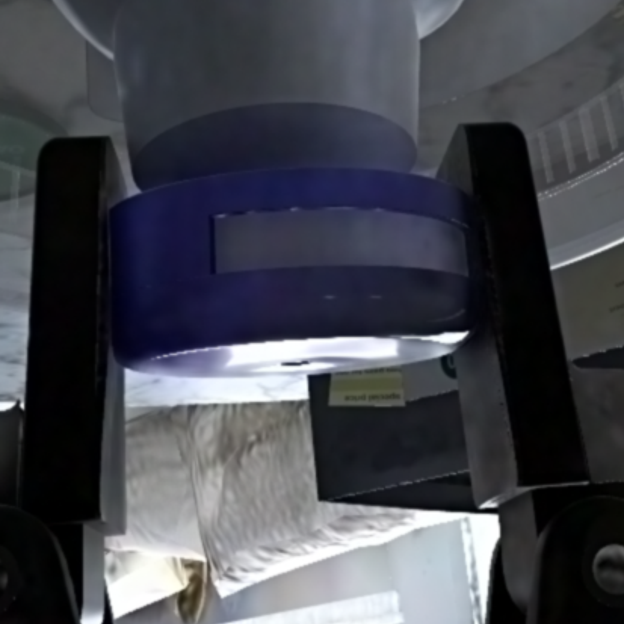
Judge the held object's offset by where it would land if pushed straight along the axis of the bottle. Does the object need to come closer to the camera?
Yes.
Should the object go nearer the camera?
Yes
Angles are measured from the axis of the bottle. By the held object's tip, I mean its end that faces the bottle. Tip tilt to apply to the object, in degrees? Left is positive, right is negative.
+2°
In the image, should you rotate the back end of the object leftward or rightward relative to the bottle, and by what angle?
Rightward, 2°
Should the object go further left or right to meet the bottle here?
left
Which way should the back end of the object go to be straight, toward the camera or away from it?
Toward the camera, by 9°.
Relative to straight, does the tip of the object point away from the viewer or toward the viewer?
toward
